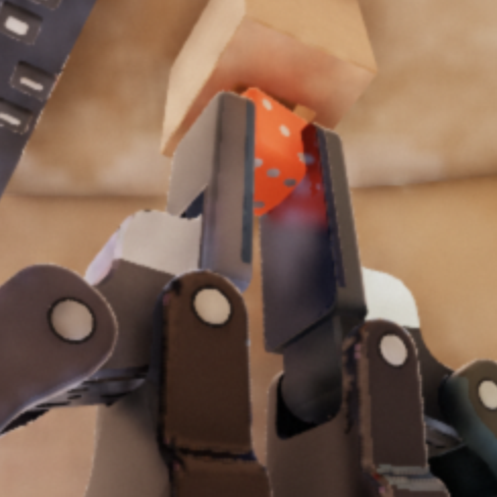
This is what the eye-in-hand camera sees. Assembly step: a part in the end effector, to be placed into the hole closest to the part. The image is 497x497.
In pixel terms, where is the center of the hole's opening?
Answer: [256, 127]

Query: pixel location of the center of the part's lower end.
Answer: [254, 123]

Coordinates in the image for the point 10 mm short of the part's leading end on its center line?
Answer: [256, 162]

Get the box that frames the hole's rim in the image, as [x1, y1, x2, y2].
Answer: [196, 79, 318, 169]

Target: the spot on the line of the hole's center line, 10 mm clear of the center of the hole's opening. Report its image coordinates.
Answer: [257, 163]

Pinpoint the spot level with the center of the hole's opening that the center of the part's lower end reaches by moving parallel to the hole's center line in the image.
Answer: [254, 119]

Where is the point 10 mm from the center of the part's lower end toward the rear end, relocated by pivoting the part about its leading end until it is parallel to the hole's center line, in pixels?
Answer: [256, 160]

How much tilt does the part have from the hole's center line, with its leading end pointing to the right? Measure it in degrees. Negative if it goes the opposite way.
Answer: 0

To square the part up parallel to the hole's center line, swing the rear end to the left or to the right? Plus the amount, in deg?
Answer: 0°

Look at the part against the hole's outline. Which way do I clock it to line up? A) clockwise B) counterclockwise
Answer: B

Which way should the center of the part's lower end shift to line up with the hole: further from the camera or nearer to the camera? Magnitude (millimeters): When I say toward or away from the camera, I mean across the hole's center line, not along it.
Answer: Further, 2.0 mm

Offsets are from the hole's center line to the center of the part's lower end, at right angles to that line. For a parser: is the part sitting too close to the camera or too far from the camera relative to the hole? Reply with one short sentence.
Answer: It is too close to the camera.

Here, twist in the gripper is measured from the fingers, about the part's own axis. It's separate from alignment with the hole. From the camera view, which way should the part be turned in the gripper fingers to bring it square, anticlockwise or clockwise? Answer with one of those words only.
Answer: anticlockwise

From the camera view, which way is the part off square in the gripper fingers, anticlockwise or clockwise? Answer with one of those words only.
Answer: clockwise

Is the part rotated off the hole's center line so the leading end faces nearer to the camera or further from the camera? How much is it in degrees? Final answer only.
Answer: Nearer, 3°
